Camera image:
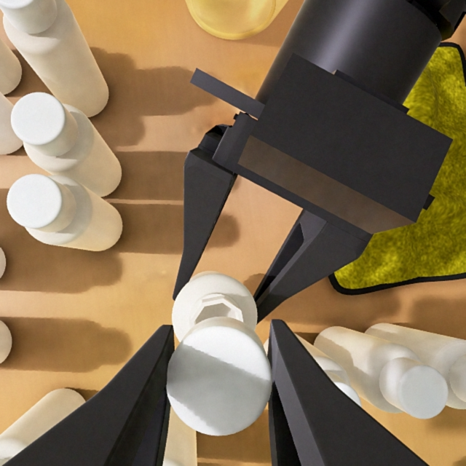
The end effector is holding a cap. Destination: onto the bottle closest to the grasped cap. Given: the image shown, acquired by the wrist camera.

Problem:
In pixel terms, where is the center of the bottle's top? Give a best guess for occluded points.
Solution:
(218, 326)

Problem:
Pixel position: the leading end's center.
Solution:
(221, 361)

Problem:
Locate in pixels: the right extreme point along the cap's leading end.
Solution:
(266, 361)

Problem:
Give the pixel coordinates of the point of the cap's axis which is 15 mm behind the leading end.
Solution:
(219, 373)

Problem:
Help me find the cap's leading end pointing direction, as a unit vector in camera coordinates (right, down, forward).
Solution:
[0.00, 0.10, 1.00]

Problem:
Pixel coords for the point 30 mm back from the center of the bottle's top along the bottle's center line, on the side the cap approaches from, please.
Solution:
(222, 340)

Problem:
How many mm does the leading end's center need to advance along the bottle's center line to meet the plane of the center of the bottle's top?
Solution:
Hard to tell from nearly end-on: roughly 22 to 39 mm. A look from the side would help.

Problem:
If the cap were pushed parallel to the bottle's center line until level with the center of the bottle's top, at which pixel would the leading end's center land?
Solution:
(216, 341)

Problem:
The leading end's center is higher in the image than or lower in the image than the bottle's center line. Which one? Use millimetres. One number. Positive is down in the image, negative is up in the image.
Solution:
5.2

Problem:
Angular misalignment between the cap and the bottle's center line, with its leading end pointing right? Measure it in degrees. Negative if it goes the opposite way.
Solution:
4

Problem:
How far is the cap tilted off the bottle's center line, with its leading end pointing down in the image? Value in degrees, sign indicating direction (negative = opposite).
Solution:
1
